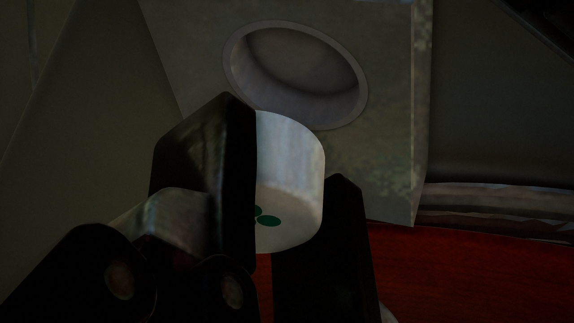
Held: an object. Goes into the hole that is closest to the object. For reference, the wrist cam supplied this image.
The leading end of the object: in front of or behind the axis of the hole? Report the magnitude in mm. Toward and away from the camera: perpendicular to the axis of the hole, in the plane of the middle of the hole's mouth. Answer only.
2.9 mm behind

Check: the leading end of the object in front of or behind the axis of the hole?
Behind

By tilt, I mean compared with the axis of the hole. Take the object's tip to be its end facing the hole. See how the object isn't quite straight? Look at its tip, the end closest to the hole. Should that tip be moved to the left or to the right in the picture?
Right
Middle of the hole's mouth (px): [293, 79]
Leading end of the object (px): [255, 151]
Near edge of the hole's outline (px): [313, 35]
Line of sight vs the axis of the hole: 49 deg
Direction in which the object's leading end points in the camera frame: [0.06, -0.81, 0.58]
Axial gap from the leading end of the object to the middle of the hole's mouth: 20.4 mm
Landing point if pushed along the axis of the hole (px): [284, 84]
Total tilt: 14 deg
